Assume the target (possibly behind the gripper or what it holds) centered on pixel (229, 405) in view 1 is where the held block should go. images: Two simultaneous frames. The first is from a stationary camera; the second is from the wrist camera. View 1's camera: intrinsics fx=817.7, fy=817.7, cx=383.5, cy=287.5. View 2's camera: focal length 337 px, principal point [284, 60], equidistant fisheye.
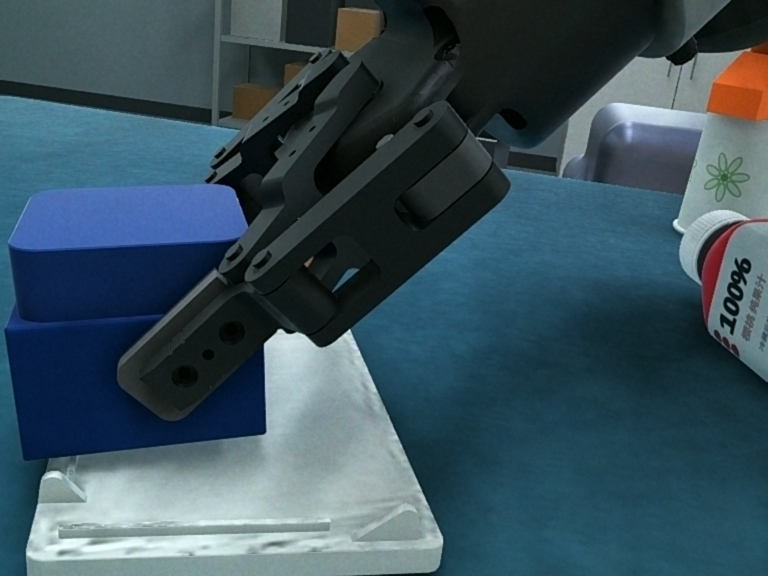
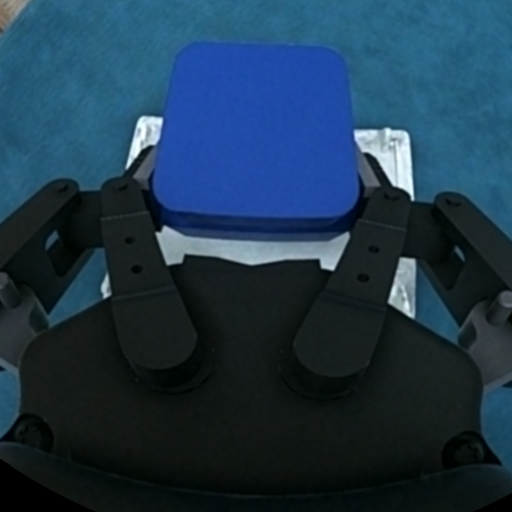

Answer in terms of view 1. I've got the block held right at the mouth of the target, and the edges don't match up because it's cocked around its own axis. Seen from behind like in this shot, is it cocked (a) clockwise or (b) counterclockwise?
b
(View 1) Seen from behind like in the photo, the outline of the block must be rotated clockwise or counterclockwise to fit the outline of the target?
clockwise
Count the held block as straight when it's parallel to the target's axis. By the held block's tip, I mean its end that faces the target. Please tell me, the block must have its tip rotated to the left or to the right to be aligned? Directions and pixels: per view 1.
To the left.
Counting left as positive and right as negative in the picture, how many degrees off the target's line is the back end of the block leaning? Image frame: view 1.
4.3°
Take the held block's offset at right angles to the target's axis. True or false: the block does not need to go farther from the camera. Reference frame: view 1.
False
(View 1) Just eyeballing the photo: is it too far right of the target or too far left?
It's too far left.
